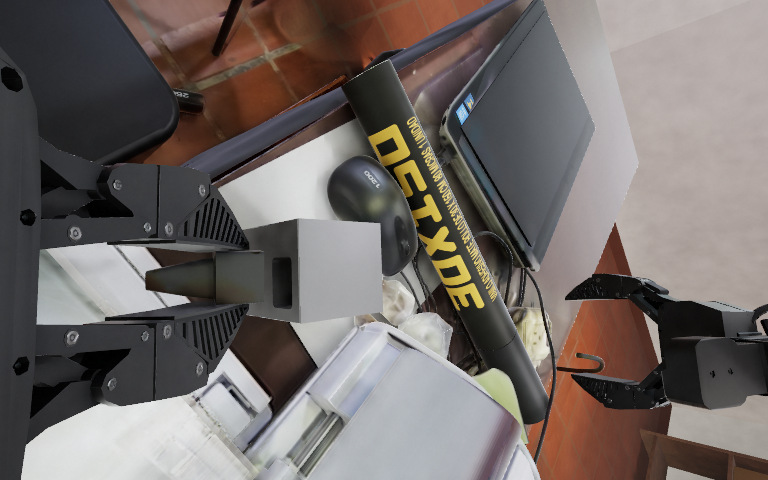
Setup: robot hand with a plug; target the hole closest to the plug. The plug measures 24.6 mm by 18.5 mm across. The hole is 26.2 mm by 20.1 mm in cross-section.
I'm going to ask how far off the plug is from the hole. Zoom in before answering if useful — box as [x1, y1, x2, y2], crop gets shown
[110, 120, 330, 340]
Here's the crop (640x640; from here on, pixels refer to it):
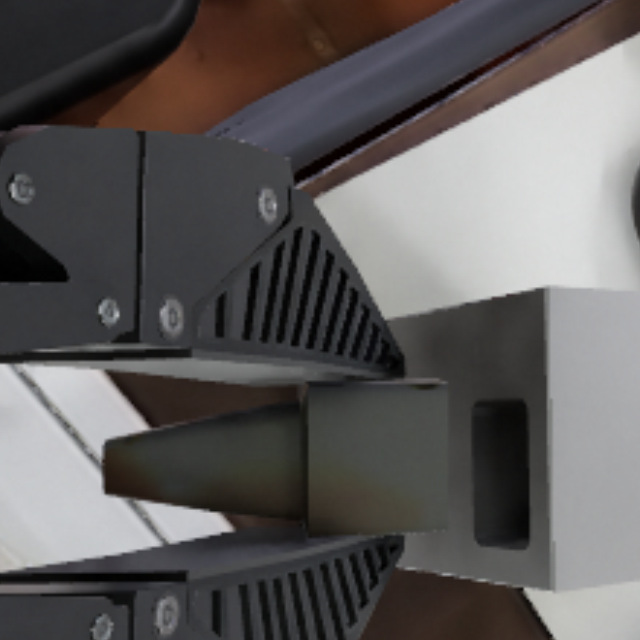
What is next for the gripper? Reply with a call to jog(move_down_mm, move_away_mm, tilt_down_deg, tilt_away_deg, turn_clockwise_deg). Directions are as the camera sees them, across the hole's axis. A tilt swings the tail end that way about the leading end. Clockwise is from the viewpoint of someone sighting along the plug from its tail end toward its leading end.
jog(4.0, 0.3, 0, -19, -5)
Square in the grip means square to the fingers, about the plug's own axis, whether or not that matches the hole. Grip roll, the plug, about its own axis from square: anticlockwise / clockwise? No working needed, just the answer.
clockwise
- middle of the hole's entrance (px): [499, 473]
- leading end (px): [442, 452]
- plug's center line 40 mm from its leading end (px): [174, 464]
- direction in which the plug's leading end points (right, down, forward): [0.91, -0.01, 0.40]
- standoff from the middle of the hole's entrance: 10.8 mm
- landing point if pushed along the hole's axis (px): [499, 450]
